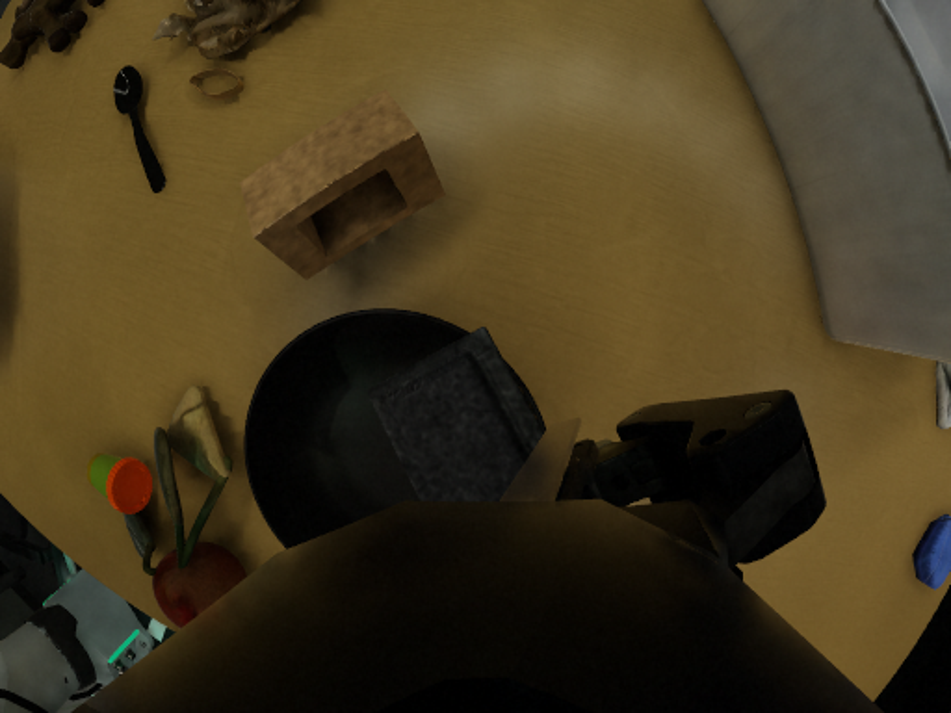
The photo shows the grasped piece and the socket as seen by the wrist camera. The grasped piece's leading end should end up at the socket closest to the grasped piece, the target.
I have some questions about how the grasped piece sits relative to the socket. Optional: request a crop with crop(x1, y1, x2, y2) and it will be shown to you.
crop(110, 110, 640, 640)
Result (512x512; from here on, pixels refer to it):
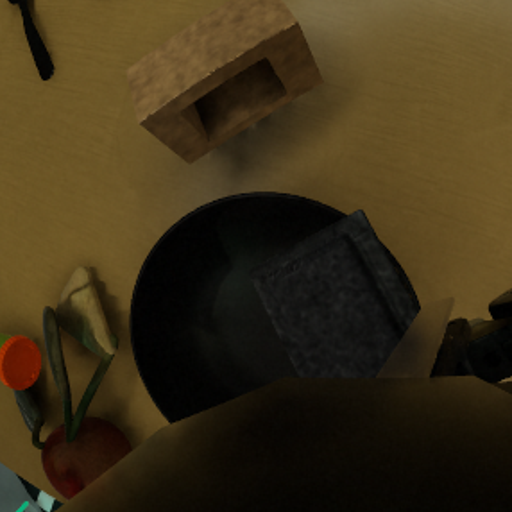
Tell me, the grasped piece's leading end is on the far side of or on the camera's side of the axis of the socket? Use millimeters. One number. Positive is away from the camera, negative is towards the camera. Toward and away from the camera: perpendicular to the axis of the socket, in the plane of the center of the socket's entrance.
-5.8
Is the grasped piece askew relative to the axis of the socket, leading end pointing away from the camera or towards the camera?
Towards
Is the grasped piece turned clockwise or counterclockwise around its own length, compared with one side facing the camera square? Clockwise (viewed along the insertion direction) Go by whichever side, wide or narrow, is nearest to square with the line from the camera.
Counterclockwise
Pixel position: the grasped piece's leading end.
[310, 245]
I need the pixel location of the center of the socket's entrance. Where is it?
[235, 101]
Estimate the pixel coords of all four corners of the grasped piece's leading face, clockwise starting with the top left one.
[245, 270], [360, 206], [367, 223], [270, 276]
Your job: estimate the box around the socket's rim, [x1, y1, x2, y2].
[178, 56, 288, 142]
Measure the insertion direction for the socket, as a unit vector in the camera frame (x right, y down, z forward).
[-0.47, -0.82, 0.32]
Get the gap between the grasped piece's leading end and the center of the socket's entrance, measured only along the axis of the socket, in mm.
93.3 mm
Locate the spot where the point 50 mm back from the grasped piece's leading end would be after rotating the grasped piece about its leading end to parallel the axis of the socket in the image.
[369, 355]
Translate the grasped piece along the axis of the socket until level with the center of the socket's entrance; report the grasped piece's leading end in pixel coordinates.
[234, 93]
